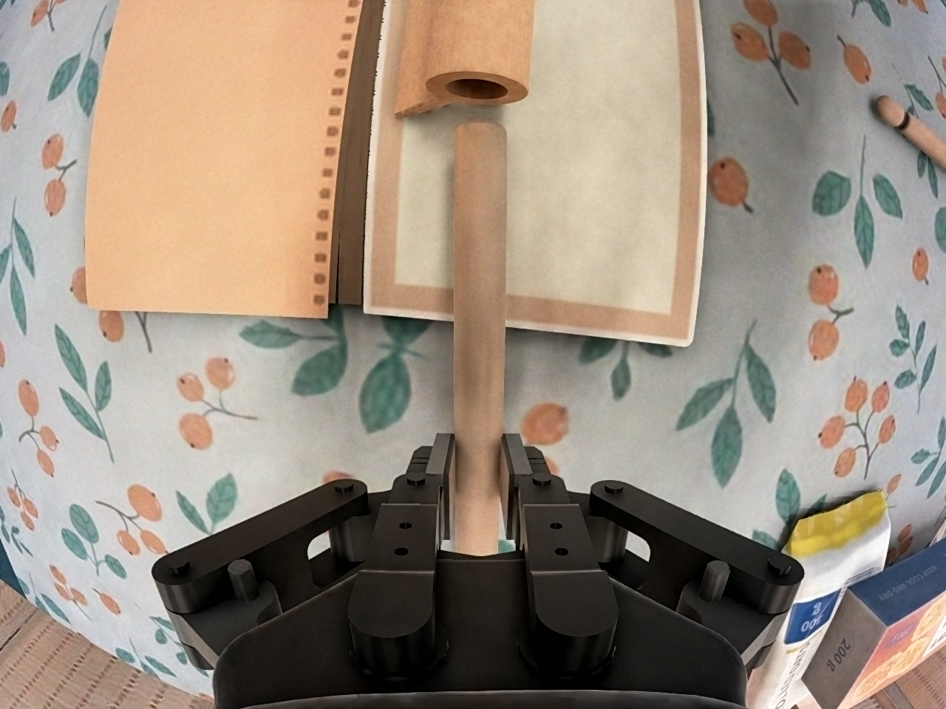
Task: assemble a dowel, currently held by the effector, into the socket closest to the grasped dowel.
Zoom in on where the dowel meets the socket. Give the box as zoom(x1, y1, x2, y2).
zoom(280, 10, 570, 300)
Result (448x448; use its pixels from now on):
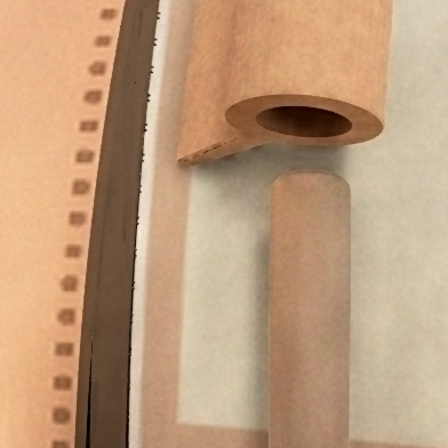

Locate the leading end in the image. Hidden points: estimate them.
(310, 172)

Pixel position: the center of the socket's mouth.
(303, 122)

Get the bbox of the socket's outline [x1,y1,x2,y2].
[255, 105, 351, 137]

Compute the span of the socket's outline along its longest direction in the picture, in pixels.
97 px

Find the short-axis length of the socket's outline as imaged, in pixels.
31 px

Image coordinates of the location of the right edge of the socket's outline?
(352, 127)

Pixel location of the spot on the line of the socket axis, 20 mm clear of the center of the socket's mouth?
(295, 217)

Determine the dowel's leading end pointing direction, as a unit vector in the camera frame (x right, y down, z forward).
[0.01, -0.97, -0.23]

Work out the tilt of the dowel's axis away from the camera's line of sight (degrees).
73 degrees

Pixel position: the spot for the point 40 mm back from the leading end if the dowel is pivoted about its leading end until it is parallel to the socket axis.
(294, 360)

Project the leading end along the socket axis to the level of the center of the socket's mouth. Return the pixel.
(314, 136)

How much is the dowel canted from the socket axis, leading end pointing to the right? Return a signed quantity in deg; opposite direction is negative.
-4

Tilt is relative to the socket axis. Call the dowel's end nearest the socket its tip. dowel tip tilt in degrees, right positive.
-4

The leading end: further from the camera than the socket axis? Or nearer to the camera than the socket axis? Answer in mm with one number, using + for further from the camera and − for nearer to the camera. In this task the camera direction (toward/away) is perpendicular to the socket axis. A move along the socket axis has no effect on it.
8.6

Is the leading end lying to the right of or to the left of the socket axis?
right

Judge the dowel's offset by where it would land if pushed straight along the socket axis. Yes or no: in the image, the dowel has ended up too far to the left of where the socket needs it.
No
